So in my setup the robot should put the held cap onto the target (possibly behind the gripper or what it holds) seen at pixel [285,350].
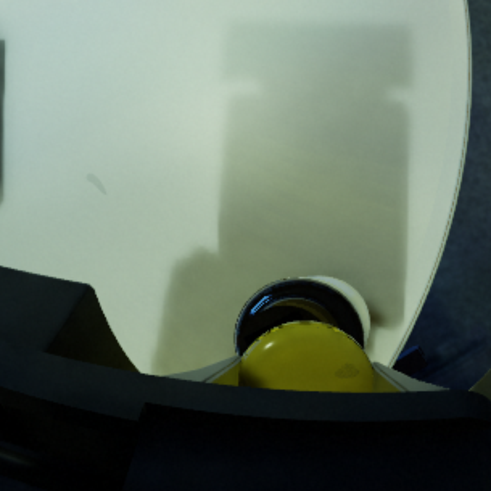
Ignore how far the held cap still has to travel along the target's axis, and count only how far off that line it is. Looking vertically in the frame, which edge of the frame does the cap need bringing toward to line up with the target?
The top edge
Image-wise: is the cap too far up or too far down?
Too far down
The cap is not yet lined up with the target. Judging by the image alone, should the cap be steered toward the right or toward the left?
Toward the left
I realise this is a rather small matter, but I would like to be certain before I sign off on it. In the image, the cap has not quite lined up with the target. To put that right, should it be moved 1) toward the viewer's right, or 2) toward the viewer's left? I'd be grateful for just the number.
2
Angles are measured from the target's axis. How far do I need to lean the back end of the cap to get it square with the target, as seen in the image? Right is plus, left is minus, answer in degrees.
-8°
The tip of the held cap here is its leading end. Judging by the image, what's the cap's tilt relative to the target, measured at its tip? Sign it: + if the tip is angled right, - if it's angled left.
-8°
